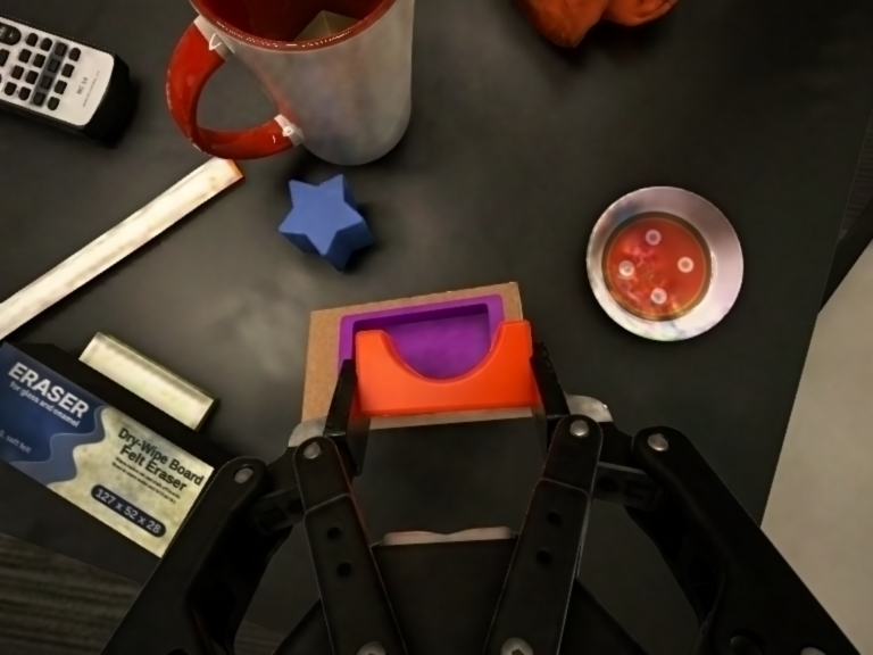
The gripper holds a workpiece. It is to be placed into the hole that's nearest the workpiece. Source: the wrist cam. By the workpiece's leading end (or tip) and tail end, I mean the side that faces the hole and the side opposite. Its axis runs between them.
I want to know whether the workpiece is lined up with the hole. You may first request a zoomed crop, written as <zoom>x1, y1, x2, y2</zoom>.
<zoom>270, 180, 680, 590</zoom>
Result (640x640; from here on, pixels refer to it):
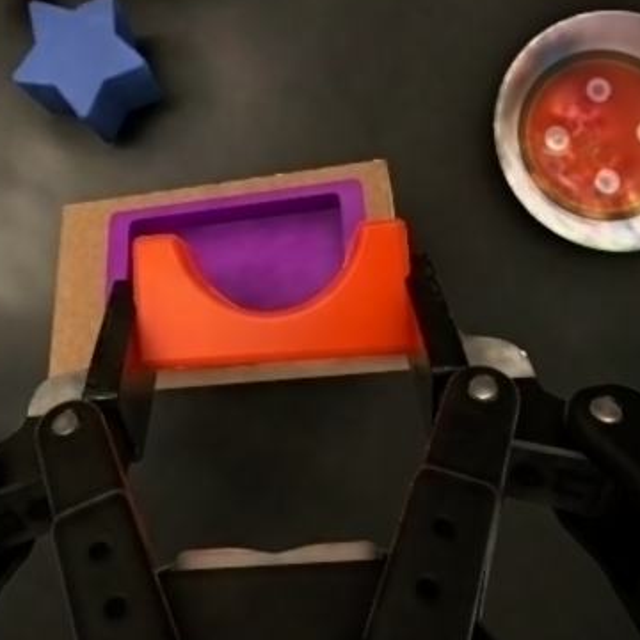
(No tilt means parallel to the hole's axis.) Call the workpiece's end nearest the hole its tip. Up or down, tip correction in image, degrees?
Down 13°
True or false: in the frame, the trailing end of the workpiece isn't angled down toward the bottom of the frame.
False
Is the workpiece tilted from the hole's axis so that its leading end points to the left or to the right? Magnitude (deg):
10 deg left
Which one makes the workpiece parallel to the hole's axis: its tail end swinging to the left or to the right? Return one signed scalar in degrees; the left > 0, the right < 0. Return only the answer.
10
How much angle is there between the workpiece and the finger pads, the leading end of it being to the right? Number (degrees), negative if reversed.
-1
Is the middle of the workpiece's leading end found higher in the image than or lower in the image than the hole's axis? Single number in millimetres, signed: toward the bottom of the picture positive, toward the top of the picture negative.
17.4
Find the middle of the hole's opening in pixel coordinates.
(231,260)
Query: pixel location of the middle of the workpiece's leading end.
(276,300)
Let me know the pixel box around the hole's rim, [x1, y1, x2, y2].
[124, 191, 349, 329]
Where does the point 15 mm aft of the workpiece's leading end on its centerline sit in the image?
(273,297)
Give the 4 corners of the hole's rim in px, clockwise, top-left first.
(129,220), (339,191), (349,306), (124,329)
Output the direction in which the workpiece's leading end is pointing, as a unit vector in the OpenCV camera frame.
[0.06, 0.15, 0.99]
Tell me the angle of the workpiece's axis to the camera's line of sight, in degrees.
4
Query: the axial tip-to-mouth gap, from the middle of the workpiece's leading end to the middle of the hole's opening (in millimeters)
14.5
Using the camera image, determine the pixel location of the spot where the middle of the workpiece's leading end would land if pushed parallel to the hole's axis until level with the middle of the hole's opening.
(288,314)
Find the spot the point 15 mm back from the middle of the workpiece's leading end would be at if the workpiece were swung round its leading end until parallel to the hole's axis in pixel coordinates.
(262,283)
